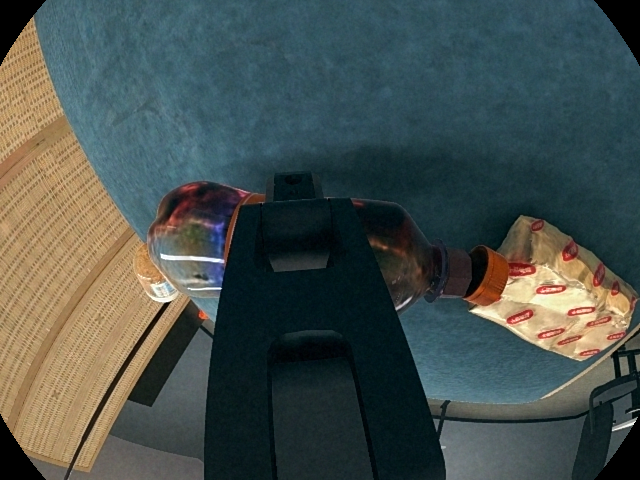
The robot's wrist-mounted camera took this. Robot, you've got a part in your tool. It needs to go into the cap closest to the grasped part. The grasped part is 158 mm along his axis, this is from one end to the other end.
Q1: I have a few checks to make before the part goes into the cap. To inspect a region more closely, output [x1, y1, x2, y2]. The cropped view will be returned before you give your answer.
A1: [330, 190, 510, 370]
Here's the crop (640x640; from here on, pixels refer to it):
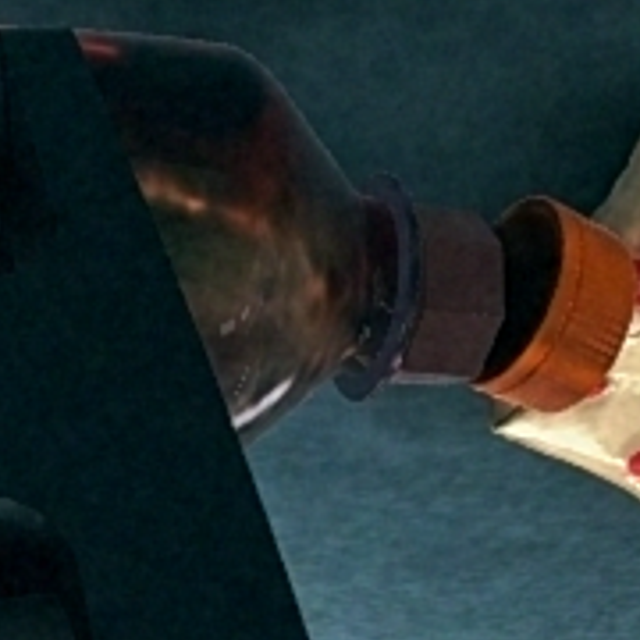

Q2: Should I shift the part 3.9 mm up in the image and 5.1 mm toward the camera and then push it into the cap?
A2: No. That move goes the wrong way. Tilt the part's back end 15 degrees up in the image and 2 degrees away from the camera, pivoting on its leading end. Move the part 3.9 mm up in the image and 5.1 mm away from the camera. Then guide it straight in.
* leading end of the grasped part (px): [463, 300]
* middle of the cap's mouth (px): [503, 289]
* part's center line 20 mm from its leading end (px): [338, 286]
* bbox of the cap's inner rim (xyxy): [455, 207, 556, 373]
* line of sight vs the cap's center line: 61 degrees
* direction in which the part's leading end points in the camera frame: [0.99, 0.13, -0.09]
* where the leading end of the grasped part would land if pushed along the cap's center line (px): [507, 320]
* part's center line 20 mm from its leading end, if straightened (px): [347, 248]
